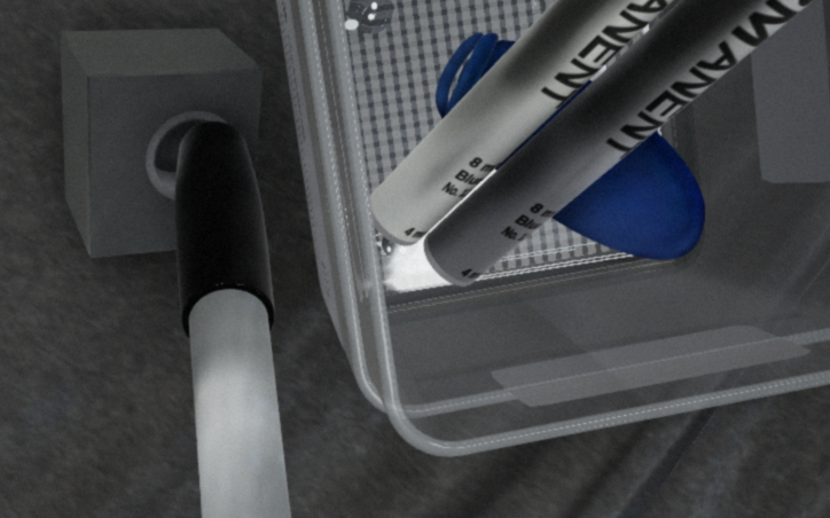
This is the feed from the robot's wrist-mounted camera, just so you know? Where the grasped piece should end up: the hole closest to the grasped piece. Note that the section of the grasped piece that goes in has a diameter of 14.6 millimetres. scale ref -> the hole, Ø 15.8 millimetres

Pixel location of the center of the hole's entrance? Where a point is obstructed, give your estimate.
[193, 157]
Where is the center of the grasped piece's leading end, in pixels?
[212, 148]
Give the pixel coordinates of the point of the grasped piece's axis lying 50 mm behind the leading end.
[227, 311]
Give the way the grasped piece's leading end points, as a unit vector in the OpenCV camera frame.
[-0.08, -0.62, 0.78]
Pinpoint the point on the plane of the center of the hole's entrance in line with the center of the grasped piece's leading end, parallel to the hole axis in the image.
[207, 142]
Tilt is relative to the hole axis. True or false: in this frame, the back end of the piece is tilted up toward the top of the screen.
False
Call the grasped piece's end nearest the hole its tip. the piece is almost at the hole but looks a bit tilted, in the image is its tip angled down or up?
its tip is angled up.
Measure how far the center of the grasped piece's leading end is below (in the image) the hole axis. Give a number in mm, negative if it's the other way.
-2.8
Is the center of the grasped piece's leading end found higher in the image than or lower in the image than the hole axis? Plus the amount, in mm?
Higher, 2.8 mm
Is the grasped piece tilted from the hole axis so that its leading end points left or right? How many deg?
Right, 14 deg
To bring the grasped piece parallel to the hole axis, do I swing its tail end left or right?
Right
